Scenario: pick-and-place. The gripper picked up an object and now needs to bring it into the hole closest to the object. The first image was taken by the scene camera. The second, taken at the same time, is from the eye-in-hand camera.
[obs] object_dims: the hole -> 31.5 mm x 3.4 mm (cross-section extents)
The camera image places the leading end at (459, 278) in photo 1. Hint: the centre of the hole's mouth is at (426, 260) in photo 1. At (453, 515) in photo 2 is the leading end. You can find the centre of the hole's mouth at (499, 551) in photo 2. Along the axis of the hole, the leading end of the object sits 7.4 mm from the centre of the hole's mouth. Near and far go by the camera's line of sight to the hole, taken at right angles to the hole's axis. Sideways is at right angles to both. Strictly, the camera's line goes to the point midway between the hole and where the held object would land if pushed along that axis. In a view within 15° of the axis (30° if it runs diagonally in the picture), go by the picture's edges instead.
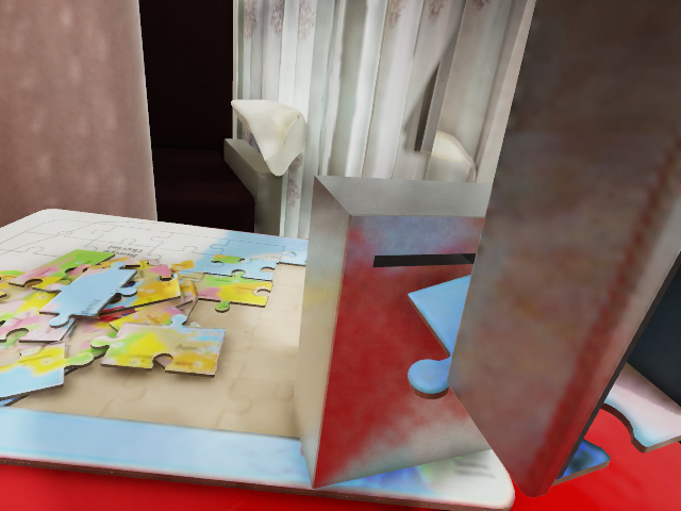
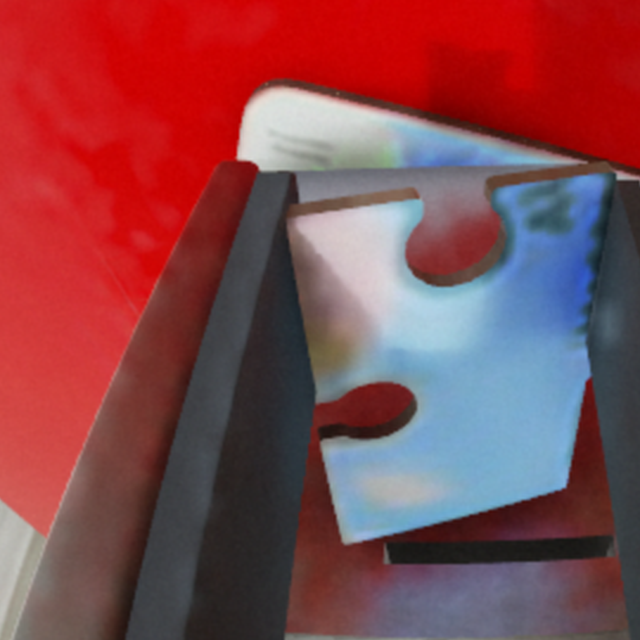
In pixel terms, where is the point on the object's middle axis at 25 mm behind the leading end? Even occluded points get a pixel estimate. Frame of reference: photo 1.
(518, 344)
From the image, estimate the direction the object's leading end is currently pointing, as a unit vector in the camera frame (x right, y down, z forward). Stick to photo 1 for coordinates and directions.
[-0.23, -0.49, 0.84]
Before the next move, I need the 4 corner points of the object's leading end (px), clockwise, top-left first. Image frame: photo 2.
(340, 533), (555, 484), (560, 495), (343, 545)
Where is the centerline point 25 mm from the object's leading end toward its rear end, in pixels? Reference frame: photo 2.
(457, 391)
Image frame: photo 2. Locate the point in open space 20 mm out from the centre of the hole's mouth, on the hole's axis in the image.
(502, 479)
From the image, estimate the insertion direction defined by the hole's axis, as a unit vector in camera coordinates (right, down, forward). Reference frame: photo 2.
[0.03, 0.76, 0.64]
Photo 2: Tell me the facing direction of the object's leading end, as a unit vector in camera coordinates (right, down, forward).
[-0.02, 0.80, 0.60]
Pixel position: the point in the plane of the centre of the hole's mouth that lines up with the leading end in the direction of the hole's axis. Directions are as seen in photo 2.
(454, 540)
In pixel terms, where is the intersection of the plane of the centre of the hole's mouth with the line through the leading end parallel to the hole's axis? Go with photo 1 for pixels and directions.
(444, 265)
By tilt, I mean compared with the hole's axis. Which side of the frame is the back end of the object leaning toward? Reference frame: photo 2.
Right
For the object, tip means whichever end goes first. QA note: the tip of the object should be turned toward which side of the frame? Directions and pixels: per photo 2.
Right
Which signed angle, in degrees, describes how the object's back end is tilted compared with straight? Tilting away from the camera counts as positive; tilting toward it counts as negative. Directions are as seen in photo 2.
+4°
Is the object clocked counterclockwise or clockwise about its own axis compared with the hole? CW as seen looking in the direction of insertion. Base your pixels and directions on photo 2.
Counterclockwise
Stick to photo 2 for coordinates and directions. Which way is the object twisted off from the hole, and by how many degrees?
Counterclockwise, 16°
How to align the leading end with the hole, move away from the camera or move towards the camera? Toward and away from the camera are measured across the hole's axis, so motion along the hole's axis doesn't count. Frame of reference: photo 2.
Towards
